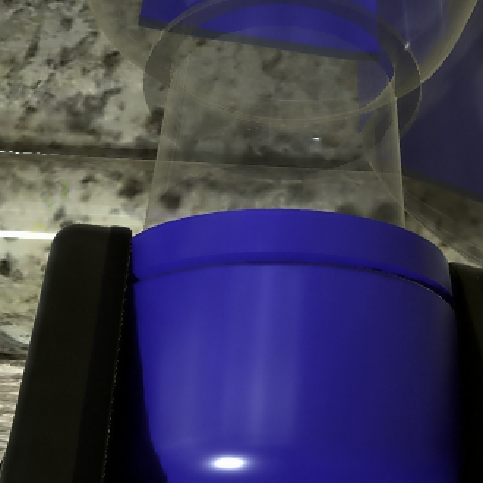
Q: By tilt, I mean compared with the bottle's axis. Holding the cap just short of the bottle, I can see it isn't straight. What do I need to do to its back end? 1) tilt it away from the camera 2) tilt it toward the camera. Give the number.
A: 2
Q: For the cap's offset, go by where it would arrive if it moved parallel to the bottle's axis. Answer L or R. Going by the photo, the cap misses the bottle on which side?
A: R
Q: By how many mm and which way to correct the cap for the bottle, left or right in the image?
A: 0.8 mm left
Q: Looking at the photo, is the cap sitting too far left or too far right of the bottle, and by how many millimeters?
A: Too far right, 0.8 mm
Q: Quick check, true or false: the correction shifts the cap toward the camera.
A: False
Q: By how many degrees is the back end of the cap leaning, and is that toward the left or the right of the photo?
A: 2°, toward the right.
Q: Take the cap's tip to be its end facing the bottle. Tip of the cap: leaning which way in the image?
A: Left
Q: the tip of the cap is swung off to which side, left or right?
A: left
